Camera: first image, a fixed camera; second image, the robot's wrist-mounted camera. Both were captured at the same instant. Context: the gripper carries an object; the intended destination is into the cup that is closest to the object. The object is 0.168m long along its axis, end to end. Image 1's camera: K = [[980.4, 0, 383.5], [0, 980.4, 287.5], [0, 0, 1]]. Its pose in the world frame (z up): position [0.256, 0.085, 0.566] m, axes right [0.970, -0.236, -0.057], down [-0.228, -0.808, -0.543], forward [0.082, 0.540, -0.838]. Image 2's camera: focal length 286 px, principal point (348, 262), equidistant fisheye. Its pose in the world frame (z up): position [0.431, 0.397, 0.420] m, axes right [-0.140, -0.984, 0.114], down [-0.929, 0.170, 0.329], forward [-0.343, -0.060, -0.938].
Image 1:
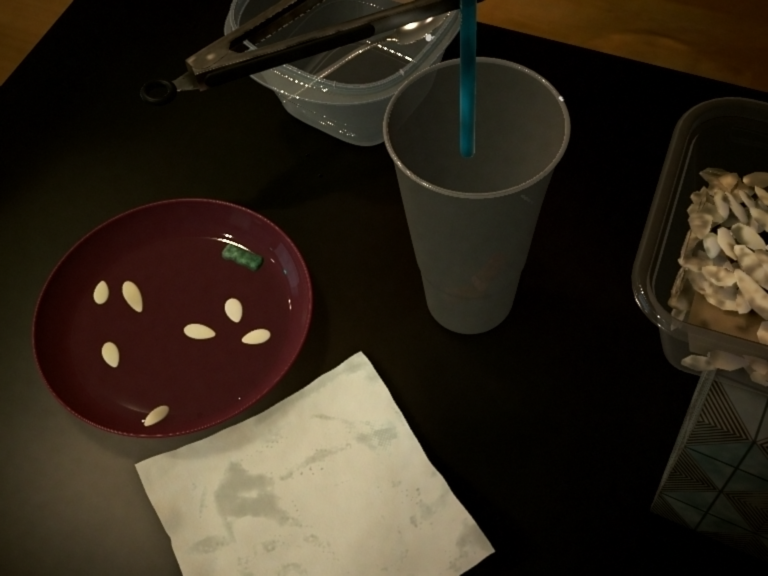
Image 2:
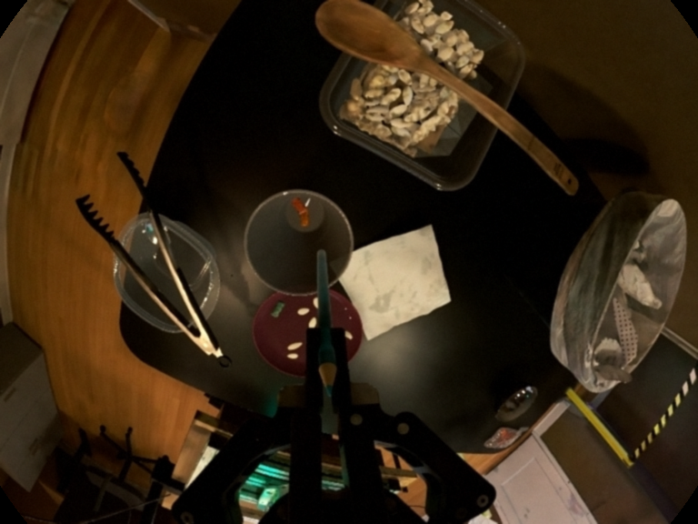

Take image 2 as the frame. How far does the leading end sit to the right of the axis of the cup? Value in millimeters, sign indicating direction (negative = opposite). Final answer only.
+21.1
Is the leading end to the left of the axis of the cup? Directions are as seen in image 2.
no
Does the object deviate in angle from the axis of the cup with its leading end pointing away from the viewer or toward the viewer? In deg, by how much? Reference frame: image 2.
1° toward
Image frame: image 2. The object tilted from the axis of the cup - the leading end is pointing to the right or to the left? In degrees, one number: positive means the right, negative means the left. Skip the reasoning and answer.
+1
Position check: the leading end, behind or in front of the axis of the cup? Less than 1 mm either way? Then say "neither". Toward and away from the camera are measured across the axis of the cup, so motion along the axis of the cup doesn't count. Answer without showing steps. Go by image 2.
behind
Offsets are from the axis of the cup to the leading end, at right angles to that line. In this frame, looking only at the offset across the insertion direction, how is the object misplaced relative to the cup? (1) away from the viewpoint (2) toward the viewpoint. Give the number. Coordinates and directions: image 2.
1
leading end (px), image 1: (467, 153)
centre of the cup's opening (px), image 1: (476, 123)
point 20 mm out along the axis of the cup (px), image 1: (477, 96)
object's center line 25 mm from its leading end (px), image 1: (467, 119)
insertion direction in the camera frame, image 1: [0.06, 0.54, 0.84]
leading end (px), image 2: (321, 253)
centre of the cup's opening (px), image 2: (298, 245)
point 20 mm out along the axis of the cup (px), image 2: (296, 252)
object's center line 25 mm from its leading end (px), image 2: (321, 262)
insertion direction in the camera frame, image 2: [-0.11, -0.33, 0.94]
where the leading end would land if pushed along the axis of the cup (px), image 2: (321, 253)
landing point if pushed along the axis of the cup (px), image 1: (467, 153)
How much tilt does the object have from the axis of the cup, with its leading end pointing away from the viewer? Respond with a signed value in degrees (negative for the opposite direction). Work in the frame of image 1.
0
